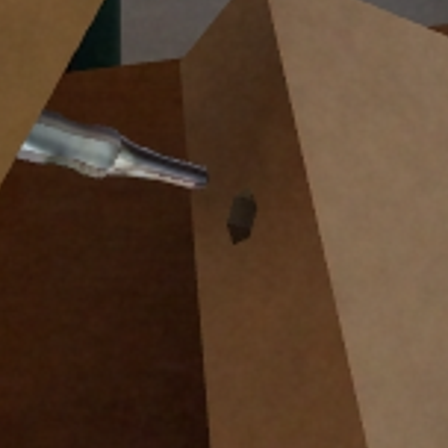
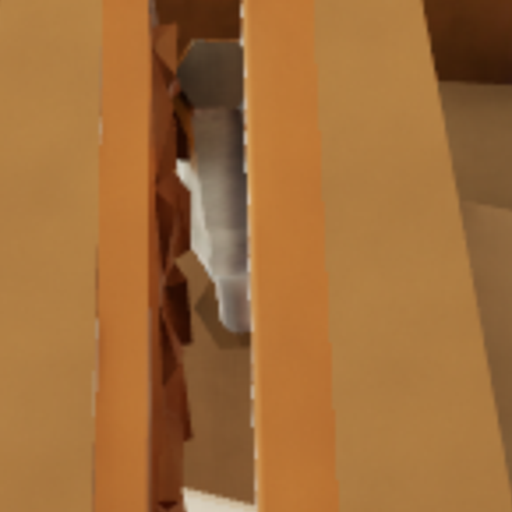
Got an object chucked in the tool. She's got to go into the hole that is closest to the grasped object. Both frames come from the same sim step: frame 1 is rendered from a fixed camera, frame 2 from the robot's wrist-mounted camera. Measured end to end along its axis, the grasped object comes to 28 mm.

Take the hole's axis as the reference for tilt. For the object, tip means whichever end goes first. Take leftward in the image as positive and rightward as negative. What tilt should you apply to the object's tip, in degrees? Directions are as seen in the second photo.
-3.6°
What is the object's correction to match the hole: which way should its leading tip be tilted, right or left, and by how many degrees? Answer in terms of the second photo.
Right, 3.6 degrees
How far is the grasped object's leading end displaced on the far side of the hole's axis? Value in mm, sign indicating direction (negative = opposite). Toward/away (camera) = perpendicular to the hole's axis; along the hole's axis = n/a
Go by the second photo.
-2.9
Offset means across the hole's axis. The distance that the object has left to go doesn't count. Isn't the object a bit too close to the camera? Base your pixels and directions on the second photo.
Yes
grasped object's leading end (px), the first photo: (204, 179)
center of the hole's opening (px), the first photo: (241, 216)
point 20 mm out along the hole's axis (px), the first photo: (57, 175)
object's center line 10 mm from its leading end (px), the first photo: (111, 154)
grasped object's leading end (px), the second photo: (240, 317)
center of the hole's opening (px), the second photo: (243, 306)
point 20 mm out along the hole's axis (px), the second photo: (204, 160)
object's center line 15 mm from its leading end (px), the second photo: (228, 200)
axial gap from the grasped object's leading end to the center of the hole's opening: 6.0 mm
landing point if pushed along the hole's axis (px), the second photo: (250, 355)
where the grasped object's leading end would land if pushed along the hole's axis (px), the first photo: (254, 191)
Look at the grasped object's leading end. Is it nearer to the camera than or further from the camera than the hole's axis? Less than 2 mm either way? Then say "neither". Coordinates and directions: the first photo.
neither
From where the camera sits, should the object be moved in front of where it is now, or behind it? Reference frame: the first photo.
behind
